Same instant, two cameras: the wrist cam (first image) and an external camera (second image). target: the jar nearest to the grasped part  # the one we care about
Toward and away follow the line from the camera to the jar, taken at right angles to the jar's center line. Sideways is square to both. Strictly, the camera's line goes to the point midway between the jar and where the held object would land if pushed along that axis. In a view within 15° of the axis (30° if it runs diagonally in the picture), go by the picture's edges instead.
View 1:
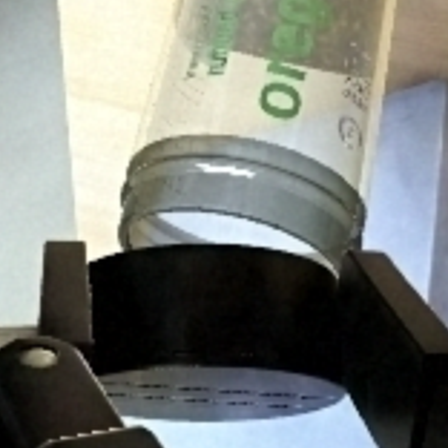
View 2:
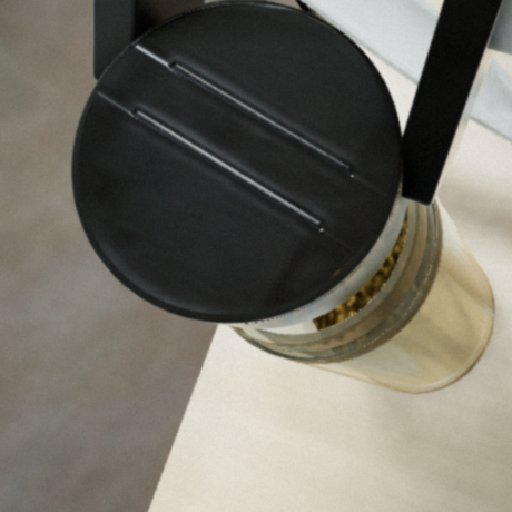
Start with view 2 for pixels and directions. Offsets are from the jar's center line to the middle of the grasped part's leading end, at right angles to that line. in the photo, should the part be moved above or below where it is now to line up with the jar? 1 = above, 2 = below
2
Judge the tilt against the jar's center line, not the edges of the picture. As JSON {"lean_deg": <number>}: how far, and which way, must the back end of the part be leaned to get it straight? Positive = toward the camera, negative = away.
{"lean_deg": -15}
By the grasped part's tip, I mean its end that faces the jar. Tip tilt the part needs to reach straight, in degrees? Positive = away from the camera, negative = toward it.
-15°
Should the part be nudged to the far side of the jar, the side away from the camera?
No
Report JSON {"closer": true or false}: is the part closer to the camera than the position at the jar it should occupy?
{"closer": false}
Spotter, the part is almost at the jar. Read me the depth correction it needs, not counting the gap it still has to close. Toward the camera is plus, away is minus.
+5 mm
